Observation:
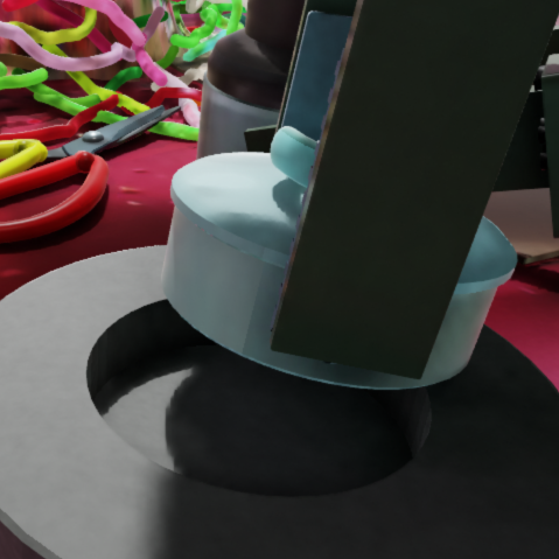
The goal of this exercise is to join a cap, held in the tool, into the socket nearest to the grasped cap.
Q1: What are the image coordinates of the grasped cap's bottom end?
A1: [310, 308]
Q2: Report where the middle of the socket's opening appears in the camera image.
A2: [254, 375]
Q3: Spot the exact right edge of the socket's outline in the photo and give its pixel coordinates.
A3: [431, 407]
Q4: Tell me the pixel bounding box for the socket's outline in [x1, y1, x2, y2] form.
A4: [87, 292, 431, 495]
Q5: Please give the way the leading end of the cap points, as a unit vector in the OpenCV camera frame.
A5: [-0.15, 0.90, 0.42]
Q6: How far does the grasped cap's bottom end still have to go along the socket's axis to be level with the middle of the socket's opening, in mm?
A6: 6.9 mm
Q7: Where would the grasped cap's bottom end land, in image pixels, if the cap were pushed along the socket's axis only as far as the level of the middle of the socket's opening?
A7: [305, 336]
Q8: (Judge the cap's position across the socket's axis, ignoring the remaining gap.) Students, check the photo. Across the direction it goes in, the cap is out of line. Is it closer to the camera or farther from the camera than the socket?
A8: Farther
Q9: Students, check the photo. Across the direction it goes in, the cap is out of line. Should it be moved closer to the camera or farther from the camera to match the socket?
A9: Closer
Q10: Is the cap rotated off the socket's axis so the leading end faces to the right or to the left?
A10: Left
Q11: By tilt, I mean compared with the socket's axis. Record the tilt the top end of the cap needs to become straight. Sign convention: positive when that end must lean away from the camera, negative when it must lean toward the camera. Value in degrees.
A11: -6°
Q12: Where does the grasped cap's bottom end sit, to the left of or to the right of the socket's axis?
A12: Right
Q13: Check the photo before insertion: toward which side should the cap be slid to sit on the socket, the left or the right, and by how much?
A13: The left, 8.8 mm
